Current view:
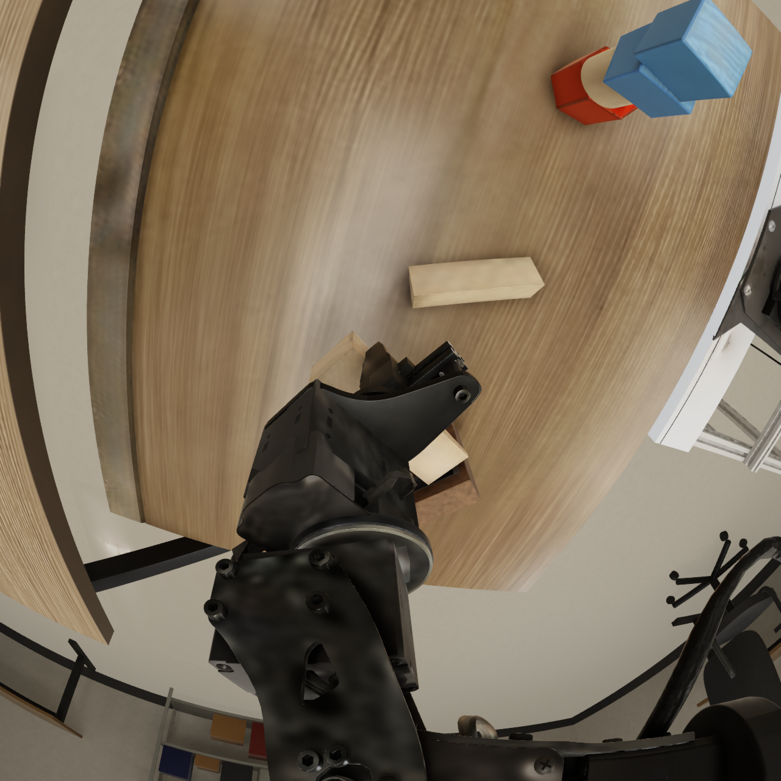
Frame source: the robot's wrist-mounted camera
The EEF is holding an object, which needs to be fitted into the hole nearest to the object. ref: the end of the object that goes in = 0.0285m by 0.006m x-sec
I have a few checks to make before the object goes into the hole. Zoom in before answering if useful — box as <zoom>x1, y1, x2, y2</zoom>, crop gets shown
<zoom>330, 340, 570, 580</zoom>
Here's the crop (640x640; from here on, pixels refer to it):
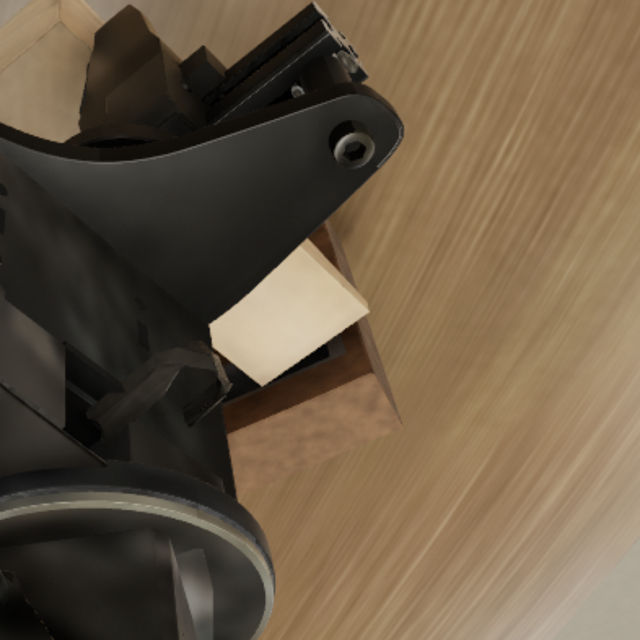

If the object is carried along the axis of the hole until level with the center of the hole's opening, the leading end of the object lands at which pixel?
(328, 368)

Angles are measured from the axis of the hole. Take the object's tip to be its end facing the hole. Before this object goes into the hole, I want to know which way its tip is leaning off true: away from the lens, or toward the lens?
Toward the lens

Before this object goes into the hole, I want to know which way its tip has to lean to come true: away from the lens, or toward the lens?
Away from the lens

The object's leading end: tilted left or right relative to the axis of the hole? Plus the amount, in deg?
Right, 13°

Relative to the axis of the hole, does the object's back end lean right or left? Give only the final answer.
Left

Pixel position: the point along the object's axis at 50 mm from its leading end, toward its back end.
(156, 196)

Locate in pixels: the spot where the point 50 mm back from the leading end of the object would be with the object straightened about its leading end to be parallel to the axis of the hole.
(209, 166)

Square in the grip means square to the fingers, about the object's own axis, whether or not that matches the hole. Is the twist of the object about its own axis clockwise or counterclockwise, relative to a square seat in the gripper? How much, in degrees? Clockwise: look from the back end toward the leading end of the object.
0°

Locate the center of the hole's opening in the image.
(256, 371)

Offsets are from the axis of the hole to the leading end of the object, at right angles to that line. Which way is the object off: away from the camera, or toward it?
toward

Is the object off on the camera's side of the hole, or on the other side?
the camera's side

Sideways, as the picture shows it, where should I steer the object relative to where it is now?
Further left

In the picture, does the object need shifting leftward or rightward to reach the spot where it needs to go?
It needs shifting leftward.

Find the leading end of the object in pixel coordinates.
(315, 346)

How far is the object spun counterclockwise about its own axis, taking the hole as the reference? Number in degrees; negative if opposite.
-1

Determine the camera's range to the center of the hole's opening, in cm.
24.0 cm

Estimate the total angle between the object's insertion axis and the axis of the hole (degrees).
14°
